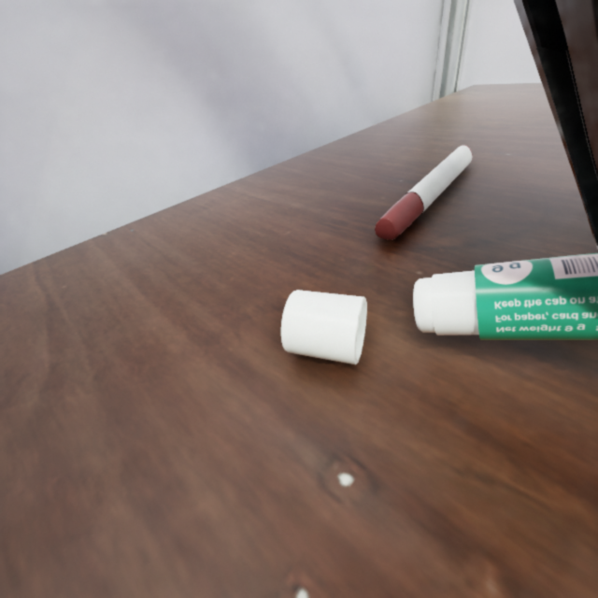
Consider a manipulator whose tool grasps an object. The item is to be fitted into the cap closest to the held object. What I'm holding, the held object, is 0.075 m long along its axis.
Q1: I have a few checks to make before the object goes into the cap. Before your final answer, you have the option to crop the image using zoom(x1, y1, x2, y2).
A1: zoom(248, 100, 598, 450)
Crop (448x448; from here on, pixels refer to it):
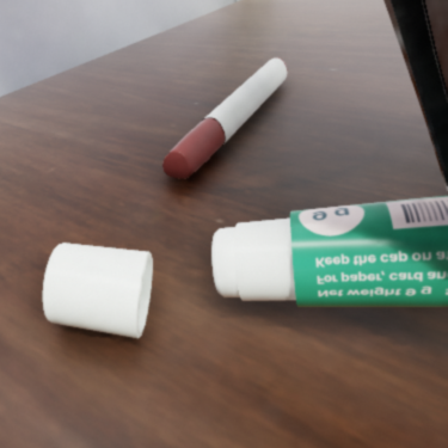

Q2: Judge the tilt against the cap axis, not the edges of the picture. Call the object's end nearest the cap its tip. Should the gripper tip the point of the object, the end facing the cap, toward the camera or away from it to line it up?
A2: Toward the camera

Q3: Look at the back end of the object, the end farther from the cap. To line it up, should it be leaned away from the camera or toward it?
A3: Away

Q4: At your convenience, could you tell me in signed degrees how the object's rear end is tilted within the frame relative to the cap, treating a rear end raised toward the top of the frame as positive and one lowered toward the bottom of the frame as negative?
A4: +9.3°

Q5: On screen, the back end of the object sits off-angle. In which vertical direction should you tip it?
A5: Down

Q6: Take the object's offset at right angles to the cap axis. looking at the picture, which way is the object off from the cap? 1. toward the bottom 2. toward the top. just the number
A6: 2

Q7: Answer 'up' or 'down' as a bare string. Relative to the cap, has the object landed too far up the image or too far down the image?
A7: up
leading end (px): (218, 262)
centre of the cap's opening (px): (145, 295)
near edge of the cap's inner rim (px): (140, 296)
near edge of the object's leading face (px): (211, 261)
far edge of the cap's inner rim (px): (150, 294)
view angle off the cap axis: 83.1°
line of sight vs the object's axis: 79.8°
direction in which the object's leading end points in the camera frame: [-0.86, 0.06, 0.50]
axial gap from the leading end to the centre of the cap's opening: 14.5 mm
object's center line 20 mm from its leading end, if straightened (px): (322, 274)
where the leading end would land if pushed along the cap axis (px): (151, 255)
